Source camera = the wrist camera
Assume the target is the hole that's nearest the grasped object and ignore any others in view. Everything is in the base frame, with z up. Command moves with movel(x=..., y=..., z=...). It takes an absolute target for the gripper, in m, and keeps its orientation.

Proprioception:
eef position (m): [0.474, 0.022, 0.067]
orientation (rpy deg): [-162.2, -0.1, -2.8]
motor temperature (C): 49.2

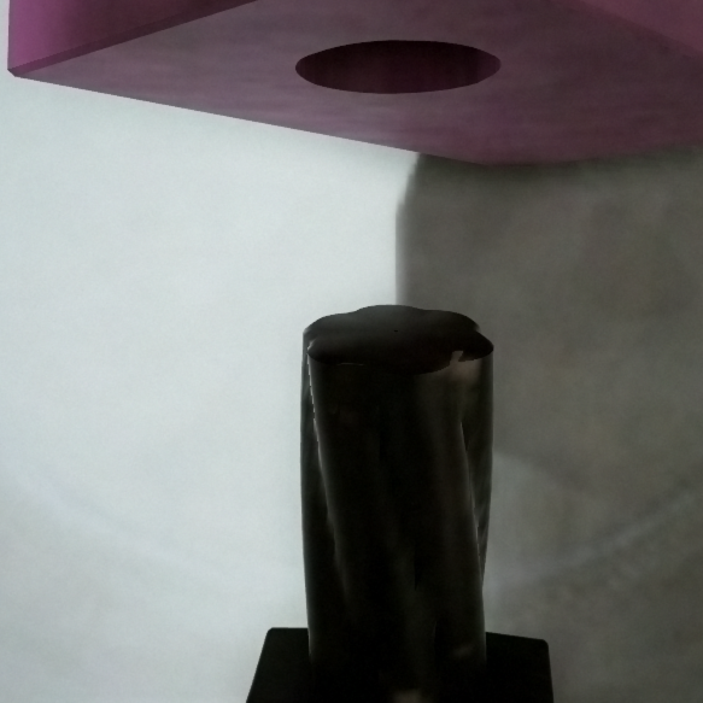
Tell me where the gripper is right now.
[0.474, 0.022, 0.067]
